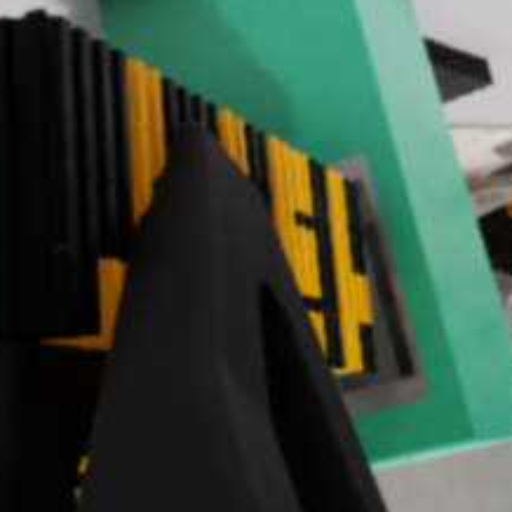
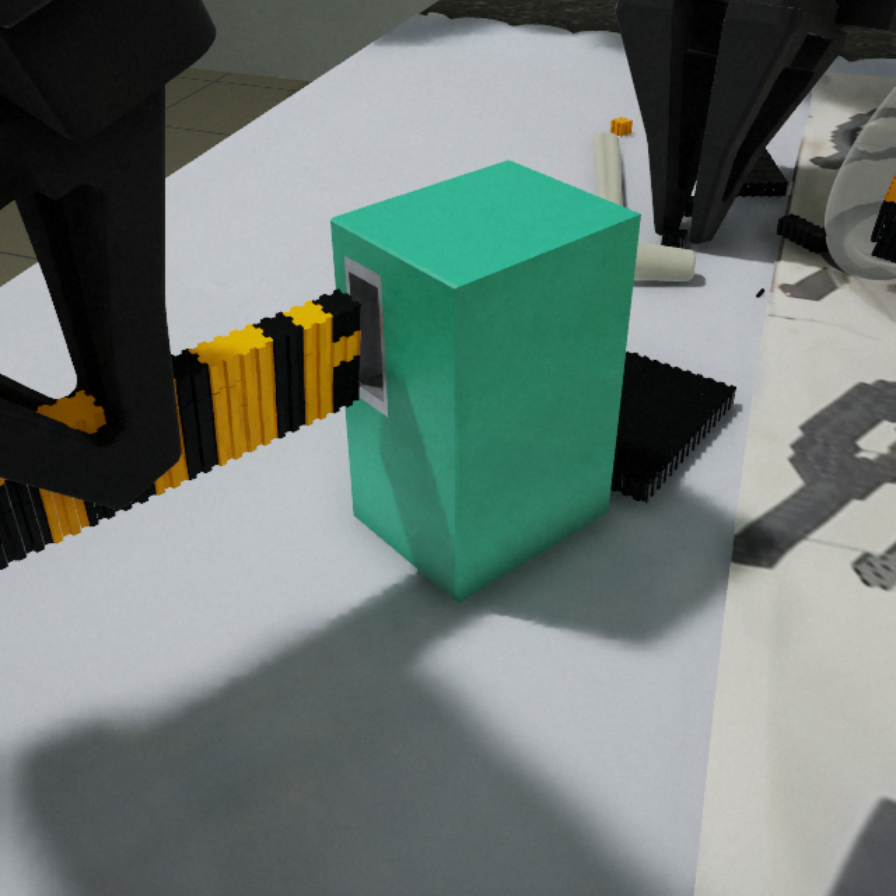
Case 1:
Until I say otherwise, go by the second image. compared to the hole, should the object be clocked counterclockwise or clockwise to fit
counterclockwise

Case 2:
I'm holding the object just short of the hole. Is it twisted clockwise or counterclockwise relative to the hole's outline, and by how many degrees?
Clockwise, 9 degrees.

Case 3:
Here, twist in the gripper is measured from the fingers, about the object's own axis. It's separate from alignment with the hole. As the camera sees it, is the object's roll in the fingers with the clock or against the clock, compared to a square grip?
with the clock
